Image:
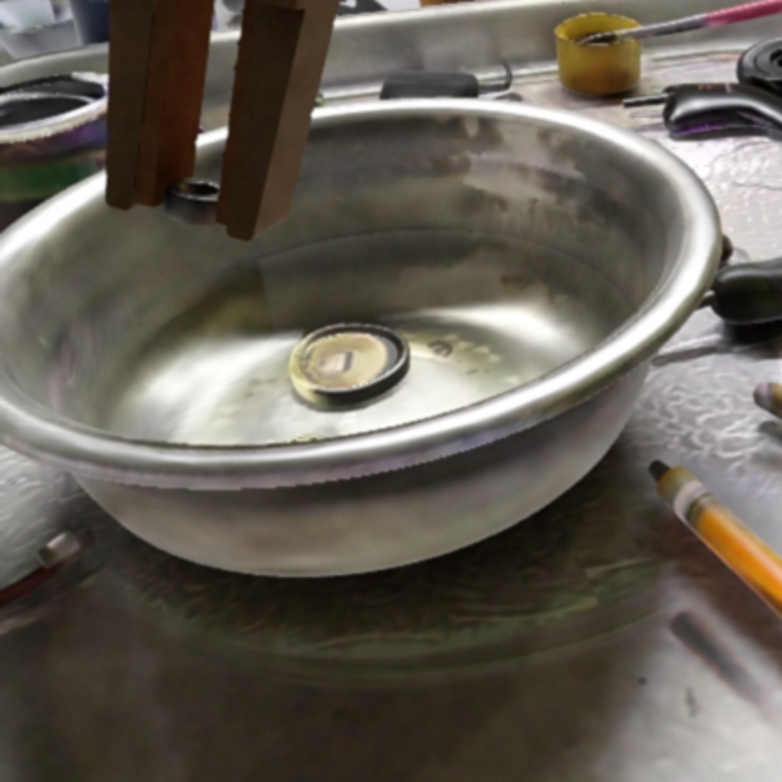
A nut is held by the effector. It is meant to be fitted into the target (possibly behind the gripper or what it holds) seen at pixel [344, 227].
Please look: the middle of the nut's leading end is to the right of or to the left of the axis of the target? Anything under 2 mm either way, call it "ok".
Left
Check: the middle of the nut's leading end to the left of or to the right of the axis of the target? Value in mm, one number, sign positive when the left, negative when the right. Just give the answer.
23
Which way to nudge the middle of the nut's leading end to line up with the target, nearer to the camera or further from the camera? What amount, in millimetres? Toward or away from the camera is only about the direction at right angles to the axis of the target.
Further, 29 mm
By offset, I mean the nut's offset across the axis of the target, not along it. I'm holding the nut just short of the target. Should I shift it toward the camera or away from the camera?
I should shift it away from the camera.
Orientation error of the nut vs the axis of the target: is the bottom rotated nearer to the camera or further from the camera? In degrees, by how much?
Nearer, 4°
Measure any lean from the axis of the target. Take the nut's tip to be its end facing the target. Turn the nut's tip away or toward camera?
away
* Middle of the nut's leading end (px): [197, 215]
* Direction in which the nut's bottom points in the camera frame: [-0.20, 0.94, 0.28]
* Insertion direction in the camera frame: [0.06, 0.90, 0.44]
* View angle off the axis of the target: 64°
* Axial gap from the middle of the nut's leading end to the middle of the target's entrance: 21 mm
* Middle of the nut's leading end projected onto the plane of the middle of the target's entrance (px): [225, 330]
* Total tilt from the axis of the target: 18°
